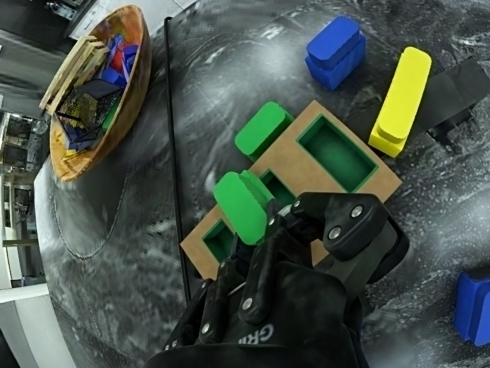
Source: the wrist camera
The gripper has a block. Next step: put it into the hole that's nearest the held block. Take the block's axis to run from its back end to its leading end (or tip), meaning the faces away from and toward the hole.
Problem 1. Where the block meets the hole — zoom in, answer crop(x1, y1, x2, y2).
crop(180, 120, 350, 290)
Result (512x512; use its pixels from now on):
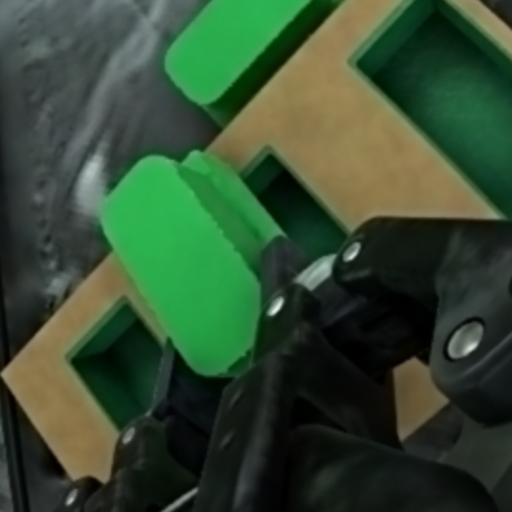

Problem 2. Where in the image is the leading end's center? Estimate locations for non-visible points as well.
[249, 274]

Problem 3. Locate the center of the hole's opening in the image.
[303, 267]

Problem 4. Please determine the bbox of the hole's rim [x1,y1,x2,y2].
[199, 151, 416, 385]

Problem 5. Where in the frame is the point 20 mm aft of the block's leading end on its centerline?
[212, 267]

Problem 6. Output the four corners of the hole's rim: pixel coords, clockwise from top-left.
[270, 151], [416, 312], [334, 385], [199, 226]

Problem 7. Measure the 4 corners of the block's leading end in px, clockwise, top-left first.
[227, 162], [356, 322], [273, 396], [160, 233]

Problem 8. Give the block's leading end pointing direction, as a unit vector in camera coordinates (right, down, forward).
[0.55, 0.19, 0.81]

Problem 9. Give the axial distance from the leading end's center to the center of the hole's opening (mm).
10

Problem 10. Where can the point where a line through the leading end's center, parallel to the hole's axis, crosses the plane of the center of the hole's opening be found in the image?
[262, 273]

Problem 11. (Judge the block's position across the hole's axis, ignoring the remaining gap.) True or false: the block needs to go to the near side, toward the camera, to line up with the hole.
True

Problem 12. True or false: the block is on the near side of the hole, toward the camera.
False

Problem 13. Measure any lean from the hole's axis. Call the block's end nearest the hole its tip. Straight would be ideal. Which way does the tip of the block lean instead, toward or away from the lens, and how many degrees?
Toward the lens, 6.9°

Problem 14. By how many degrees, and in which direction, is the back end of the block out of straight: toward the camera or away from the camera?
6.9°, away from the camera

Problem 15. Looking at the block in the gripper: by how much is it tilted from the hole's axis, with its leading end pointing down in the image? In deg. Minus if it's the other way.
8.7

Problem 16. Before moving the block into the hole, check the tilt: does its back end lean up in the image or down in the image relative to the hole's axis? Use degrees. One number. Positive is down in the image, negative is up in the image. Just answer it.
-8.7

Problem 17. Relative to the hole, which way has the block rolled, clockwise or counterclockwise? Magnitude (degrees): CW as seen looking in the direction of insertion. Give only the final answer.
0.0 deg

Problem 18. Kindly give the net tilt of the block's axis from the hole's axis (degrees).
11.1
